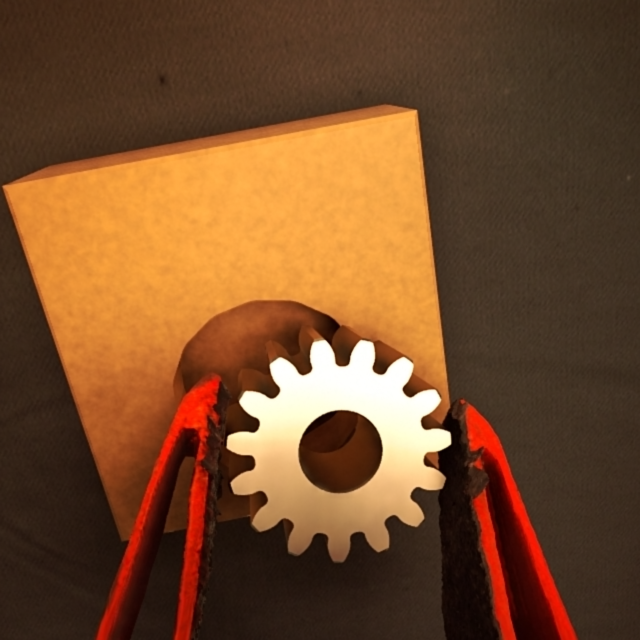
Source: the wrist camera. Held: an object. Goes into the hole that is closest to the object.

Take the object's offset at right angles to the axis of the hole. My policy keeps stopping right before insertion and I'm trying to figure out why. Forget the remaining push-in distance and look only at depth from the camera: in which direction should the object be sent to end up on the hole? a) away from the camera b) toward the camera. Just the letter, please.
b
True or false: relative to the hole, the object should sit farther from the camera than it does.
False
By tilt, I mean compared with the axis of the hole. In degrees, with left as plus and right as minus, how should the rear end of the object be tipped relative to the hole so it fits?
+3°
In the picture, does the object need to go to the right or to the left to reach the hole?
It needs to go to the left.
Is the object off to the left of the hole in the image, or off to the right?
It's off to the right.
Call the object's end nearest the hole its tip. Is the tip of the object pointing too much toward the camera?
No
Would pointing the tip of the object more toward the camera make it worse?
No
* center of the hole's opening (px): (271,391)
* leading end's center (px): (323,419)
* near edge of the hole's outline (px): (257,299)
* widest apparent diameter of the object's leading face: 192 px
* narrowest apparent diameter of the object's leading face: 185 px
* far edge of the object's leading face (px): (337,510)
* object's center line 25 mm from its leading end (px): (340,451)
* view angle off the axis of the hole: 26°
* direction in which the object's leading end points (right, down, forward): [-0.12, -0.09, 0.99]
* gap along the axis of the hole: 8.1 mm
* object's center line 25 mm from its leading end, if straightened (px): (337,483)
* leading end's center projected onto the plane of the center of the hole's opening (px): (320,402)
